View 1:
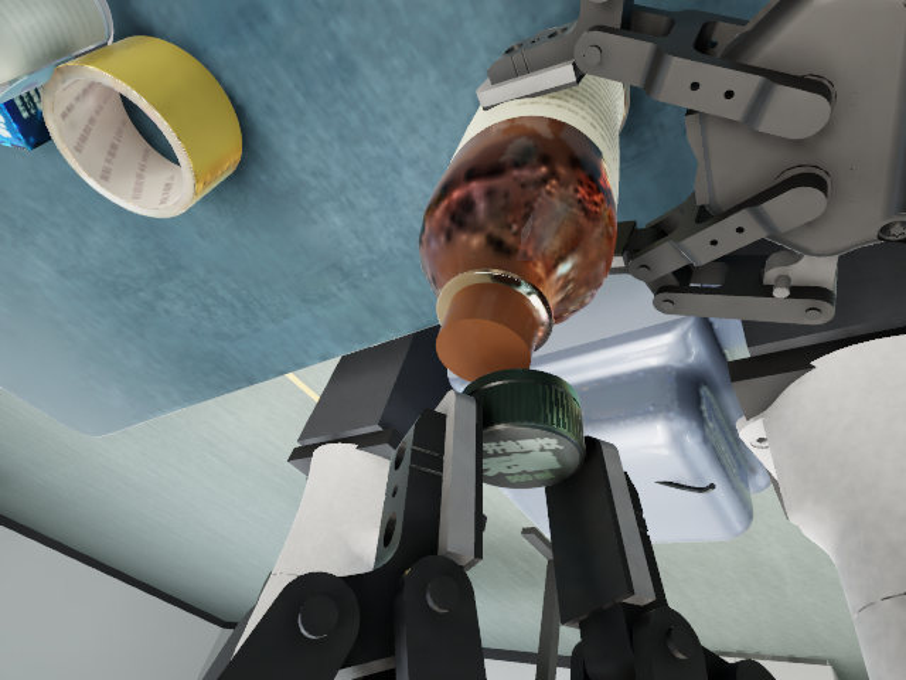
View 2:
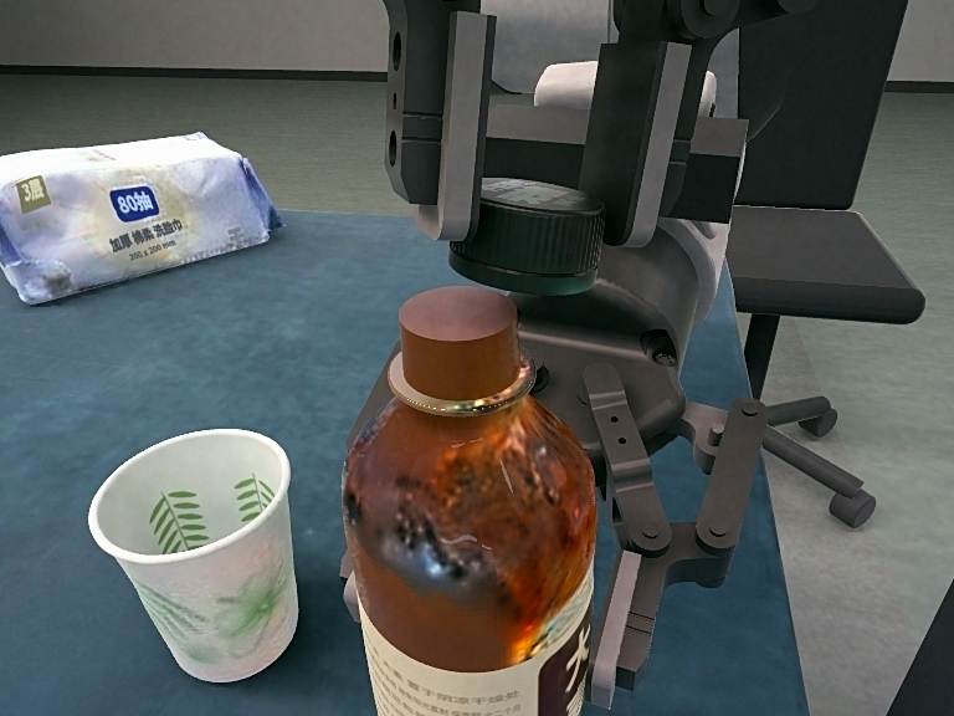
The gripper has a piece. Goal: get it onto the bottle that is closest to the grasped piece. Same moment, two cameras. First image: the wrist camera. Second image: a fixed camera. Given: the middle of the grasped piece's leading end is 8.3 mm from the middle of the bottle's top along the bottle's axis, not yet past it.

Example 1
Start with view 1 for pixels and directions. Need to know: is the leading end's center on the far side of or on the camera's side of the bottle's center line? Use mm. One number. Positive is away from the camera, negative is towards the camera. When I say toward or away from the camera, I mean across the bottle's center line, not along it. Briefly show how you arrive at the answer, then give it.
View 1: leading end at (517, 406), bottle at (482, 354)
View 2: leading end at (521, 269), bottle at (458, 311)
Let g be the gap along the axis, d the offset away from view 1's camera, and s the offset to the right in view 1
s ≈ 11.7 mm
In view 1 it looks 10.3 mm out along the axis: 0.75 g + 0.66 d - 0.04 s = 10.3
In view 2 it looks 8.1 mm out along the axis: 0.89 g - 0.37 d + 0.28 s = 8.1
Solving: g = 8.3 mm, d = 6.9 mm
=> +6.9

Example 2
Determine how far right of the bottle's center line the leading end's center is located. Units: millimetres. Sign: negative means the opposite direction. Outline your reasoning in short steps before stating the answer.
Leading end at (517, 406), bottle at (482, 354)
Gap along the axis ≈ 8.3 mm
Pushed straight on, it lands at (522, 381)
Its miss has a component of 44.7 px right
Scale that way ≈ 3.83 px/mm
Offset = 44.7 / 3.83 = 11.7 mm
=> +11.7

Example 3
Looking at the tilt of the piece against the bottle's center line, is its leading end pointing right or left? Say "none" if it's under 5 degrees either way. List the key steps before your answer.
Leading end at (517, 406)
10 mm back along its center line: (519, 440)
If it were straight, that would be at (511, 439)
The difference has a component of 7.4 px right
At about 4.2 px/mm, that's 7.4 / 4.2 = 1.8 mm
Its tail end leans asin(1.8 / 10) = 10° that way, so its leading end points left
=> left
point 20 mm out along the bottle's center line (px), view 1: (465, 417)
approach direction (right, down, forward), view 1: [0.23, -0.71, 0.67]
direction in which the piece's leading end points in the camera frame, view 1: [0.06, -0.73, 0.68]
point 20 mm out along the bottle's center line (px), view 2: (455, 220)
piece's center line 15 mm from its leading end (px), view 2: (532, 197)
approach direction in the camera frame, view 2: [0.02, 0.86, 0.52]
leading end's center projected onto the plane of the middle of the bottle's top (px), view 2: (520, 305)

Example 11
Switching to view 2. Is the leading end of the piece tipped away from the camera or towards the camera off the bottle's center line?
towards

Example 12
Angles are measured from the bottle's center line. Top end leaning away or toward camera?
away
